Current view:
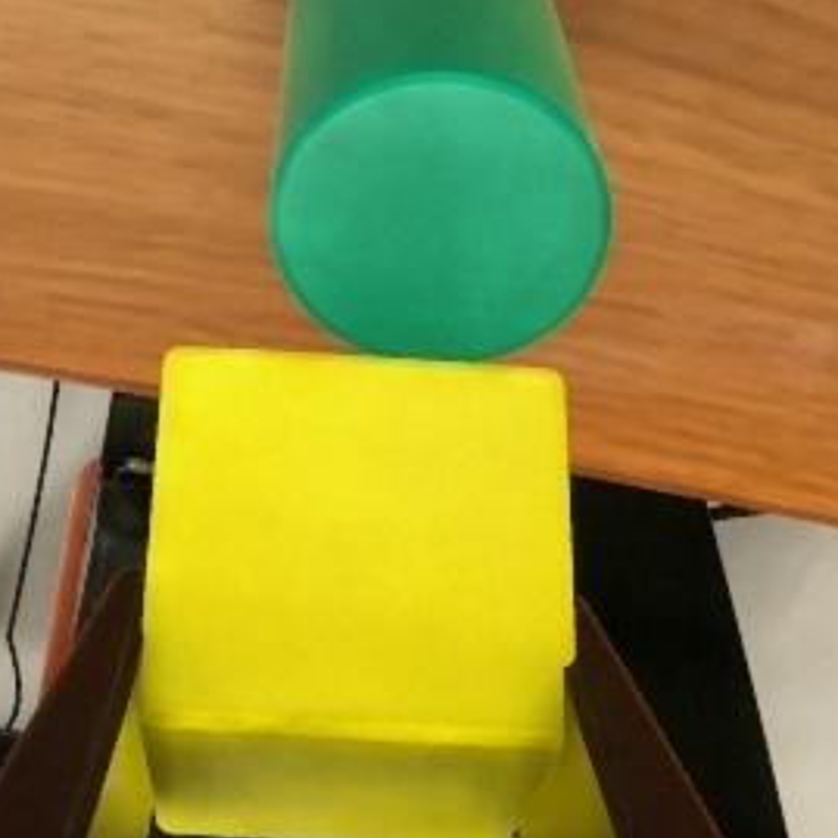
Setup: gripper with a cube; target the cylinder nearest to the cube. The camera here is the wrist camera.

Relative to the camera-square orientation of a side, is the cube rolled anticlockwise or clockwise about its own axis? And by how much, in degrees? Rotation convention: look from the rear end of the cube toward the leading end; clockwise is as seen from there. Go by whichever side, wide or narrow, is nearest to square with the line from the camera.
clockwise, 3°

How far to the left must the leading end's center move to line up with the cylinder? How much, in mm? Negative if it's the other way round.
-7.8

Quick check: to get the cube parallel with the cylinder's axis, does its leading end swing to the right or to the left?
left

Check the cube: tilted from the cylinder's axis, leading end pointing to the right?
yes

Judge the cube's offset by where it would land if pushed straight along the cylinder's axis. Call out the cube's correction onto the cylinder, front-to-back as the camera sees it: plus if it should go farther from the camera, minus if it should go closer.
-9.4 mm

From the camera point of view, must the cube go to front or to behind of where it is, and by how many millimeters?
To front, 9.4 mm

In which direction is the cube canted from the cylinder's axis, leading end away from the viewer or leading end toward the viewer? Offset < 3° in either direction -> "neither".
toward

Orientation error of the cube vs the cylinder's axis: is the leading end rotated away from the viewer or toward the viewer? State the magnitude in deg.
toward, 25°

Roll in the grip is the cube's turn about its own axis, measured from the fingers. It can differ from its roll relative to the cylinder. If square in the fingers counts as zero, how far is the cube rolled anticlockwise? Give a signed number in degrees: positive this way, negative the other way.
-1
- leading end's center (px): (352, 447)
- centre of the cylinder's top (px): (441, 229)
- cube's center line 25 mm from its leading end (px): (339, 749)
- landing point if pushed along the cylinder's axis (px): (354, 324)
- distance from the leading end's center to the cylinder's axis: 12.2 mm
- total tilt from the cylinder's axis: 25°
